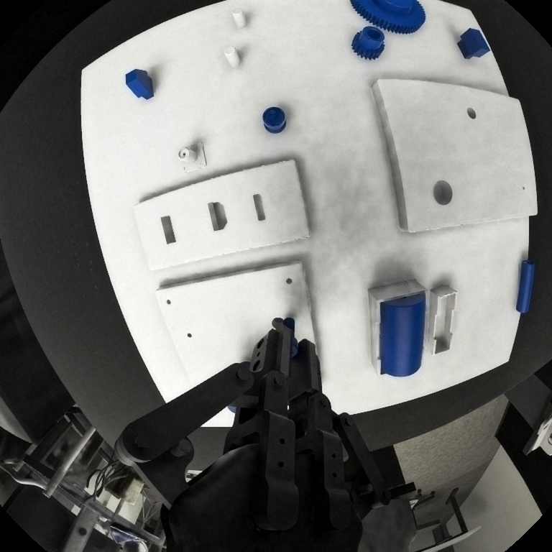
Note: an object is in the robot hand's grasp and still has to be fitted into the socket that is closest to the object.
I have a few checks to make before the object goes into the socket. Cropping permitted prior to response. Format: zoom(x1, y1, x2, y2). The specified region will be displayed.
zoom(250, 260, 350, 360)
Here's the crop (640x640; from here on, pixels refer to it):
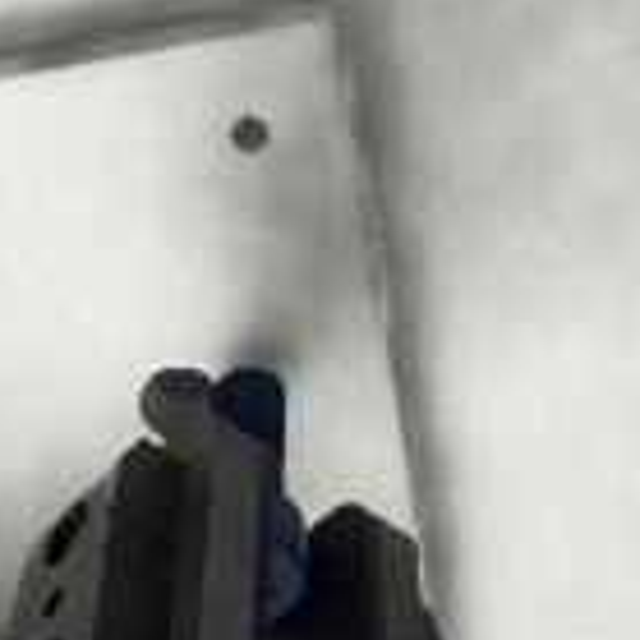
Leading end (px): (248, 393)
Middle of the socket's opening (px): (180, 404)
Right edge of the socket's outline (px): (221, 407)
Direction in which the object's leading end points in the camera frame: [0.08, -0.50, 0.86]
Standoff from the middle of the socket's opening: 2.5 mm
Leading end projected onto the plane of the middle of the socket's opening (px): (248, 382)
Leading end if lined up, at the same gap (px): (178, 415)
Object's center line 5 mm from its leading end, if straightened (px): (248, 415)
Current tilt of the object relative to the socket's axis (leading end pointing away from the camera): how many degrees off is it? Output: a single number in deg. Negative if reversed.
-13
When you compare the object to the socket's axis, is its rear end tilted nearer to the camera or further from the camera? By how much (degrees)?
Further, 13°
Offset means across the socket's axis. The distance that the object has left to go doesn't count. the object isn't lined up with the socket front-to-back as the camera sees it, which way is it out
forward, toward the camera
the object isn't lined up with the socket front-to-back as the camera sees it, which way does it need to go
back, away from the camera
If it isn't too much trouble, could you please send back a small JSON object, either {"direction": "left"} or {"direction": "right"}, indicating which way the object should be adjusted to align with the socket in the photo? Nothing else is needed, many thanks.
{"direction": "left"}
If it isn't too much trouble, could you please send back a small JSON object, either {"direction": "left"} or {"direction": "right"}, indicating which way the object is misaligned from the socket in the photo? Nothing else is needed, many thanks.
{"direction": "right"}
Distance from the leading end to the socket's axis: 8.0 mm
